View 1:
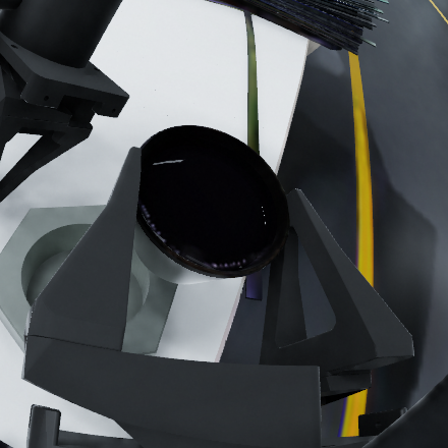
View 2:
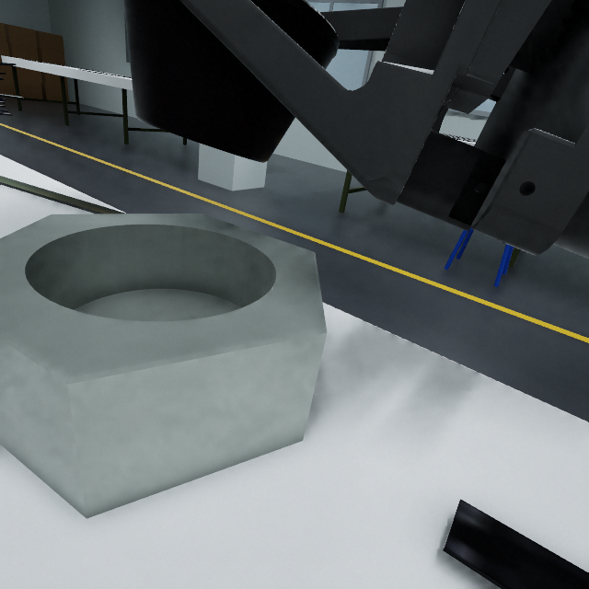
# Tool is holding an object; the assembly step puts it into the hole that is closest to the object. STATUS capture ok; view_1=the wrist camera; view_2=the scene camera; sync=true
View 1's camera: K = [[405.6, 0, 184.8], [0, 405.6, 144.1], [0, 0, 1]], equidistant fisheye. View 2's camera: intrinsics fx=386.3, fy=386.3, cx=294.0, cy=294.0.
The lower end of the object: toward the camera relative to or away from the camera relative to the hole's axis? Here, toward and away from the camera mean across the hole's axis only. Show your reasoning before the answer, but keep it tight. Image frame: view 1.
View 1: leading end at (178, 239), hole at (85, 275)
View 2: leading end at (204, 141), hole at (163, 261)
Let g be the gap along the axis, d the offset away from view 1's camera, and s the offset to the right in view 1
s ≈ 38.9 mm
In view 1 it looks 17.5 mm out along the axis: 0.49 g + 0.85 d - 0.17 s = 17.5
In view 2 it looks 40.3 mm out along the axis: 0.92 g + 0.24 d + 0.32 s = 40.3
Solving: g = 26.9 mm, d = 12.8 mm
Final answer: Away
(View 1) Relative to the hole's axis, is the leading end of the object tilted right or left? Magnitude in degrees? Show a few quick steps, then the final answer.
Leading end at (178, 239)
30 mm back along its center line: (205, 206)
If it were straight, that would be at (193, 195)
The difference has a component of 12.7 px right
At about 2.52 px/mm, that's 12.7 / 2.52 = 5.0 mm
Its tail end leans asin(5.0 / 30) = 10° that way, so its leading end points left
Final answer: Left, 10°
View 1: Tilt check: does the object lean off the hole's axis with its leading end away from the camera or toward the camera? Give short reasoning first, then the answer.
Leading end at (178, 239)
30 mm back along its center line: (205, 206)
If it were straight, that would be at (193, 195)
The difference has a component of 7.1 px toward the camera
At about 1.88 px/mm, that's 7.1 / 1.88 = 3.8 mm
Its tail end leans asin(3.8 / 30) = 7° that way, so its leading end points away from the camera
Final answer: Away
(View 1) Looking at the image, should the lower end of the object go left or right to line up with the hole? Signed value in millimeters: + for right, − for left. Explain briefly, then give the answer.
Leading end at (178, 239), hole at (85, 275)
Gap along the axis ≈ 27.2 mm
Pushed straight in, it lands at (167, 269)
Its miss has a component of 80.0 px right
Scale that way ≈ 2.05 px/mm
Offset = 80.0 / 2.05 = 39.0 mm
Final answer: -39.0
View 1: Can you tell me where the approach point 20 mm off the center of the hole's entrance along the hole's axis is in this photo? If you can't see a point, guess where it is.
(86, 252)
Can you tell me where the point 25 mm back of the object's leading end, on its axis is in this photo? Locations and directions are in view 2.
(223, 60)
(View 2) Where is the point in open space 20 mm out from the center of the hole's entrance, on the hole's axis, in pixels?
(162, 187)
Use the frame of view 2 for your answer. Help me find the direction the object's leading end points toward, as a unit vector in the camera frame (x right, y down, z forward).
[-0.32, 0.89, 0.32]
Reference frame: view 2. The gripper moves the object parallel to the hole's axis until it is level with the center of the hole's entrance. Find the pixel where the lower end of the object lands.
(201, 220)
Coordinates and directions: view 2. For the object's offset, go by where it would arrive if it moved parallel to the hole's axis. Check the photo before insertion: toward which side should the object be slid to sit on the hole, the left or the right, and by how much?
The left, 11.1 mm
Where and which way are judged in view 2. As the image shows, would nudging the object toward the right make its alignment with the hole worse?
Yes
